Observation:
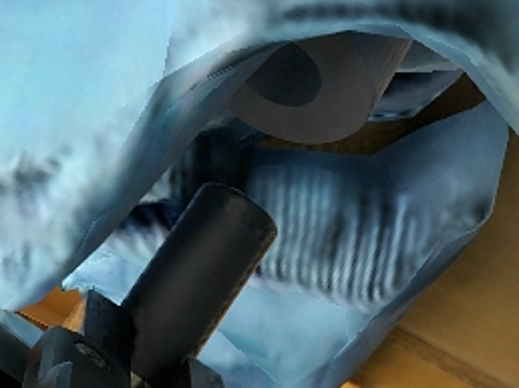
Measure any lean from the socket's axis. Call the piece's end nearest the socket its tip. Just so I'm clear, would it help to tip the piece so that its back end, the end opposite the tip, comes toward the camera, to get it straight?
Yes
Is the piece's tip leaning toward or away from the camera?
It's leaning toward the camera.
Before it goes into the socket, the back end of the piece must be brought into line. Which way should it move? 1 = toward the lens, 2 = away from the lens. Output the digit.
1
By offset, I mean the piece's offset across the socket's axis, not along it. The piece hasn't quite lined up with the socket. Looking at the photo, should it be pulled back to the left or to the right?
It should be pulled back to the left.
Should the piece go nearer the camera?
No
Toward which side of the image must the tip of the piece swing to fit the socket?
Left
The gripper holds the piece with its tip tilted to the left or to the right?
The tip is tilted to the right.
